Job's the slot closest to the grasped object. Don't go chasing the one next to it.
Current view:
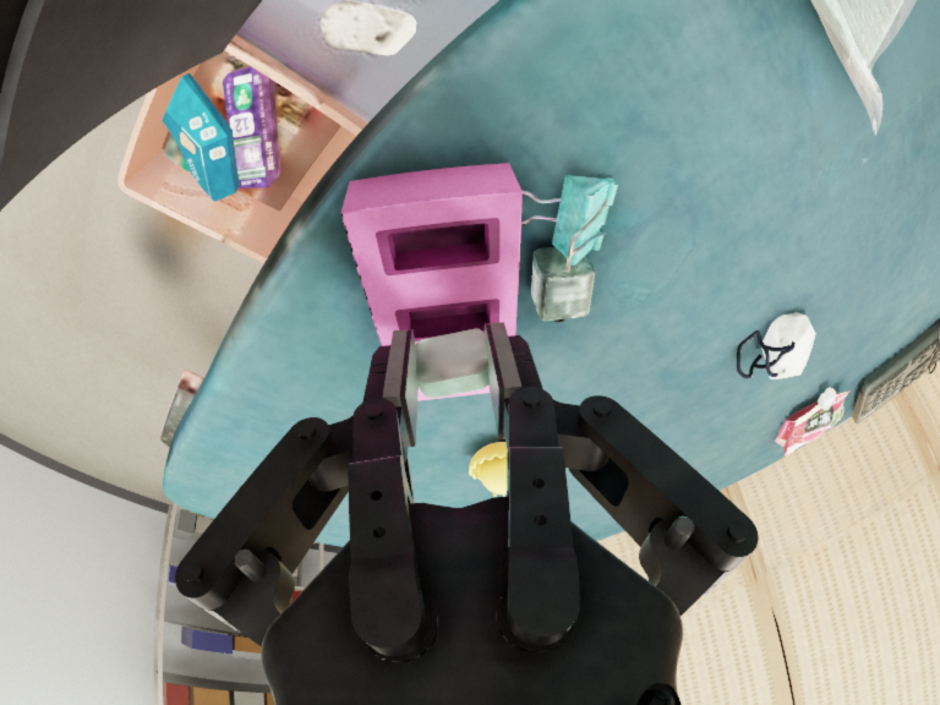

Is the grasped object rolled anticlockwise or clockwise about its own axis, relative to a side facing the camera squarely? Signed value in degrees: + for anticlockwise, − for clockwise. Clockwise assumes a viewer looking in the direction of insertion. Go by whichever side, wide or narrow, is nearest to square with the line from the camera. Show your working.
Across its leading end, its midline runs from (418, 348) to (483, 335)
Square to the camera, that would run from (417, 345) to (484, 339)
So it's rolled about 9° anticlockwise
Answer: 9

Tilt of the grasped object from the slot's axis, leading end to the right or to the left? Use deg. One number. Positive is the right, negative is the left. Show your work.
Leading end at (450, 342)
20 mm back along its center line: (454, 383)
If it were straight, that would be at (455, 385)
The difference has a component of 0.6 px to the left
At about 2.82 px/mm, that's 0.6 / 2.82 = 0.2 mm
Its rear end leans asin(0.2 / 20) = 1° that way, so its leading end points to the right
Answer: 1

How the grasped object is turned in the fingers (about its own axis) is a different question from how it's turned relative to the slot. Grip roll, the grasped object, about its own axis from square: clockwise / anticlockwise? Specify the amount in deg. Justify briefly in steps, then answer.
Across its leading end, its midline runs from (418, 348) to (483, 335)
Square in the fingers, that would run from (417, 345) to (484, 339)
So it's rolled about 9° anticlockwise
Answer: anticlockwise, 9 degrees

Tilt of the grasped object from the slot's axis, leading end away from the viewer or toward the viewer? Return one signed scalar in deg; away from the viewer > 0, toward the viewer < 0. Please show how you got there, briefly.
Leading end at (450, 342)
20 mm back along its center line: (454, 383)
If it were straight, that would be at (455, 385)
The difference has a component of 1.4 px toward the viewer
At about 1.59 px/mm, that's 1.4 / 1.59 = 0.9 mm
Its rear end leans asin(0.9 / 20) = 3° that way, so its leading end points away from the viewer
Answer: 3

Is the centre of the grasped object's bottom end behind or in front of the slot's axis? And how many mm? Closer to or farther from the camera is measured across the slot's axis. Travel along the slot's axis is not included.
behind, 3.0 mm

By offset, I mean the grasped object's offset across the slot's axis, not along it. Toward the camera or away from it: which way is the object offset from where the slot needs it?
Away

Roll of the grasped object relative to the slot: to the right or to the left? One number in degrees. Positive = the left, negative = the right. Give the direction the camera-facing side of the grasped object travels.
8

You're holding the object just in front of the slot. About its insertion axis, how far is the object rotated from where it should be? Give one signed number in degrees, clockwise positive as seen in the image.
-8°
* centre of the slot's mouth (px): (448, 321)
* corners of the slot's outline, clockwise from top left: (404, 312), (490, 302), (490, 330), (410, 339)
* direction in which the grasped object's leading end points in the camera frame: [-0.10, -0.75, 0.66]
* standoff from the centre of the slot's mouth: 8.3 mm
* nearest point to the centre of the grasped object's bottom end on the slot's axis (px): (450, 337)
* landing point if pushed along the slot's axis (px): (449, 326)
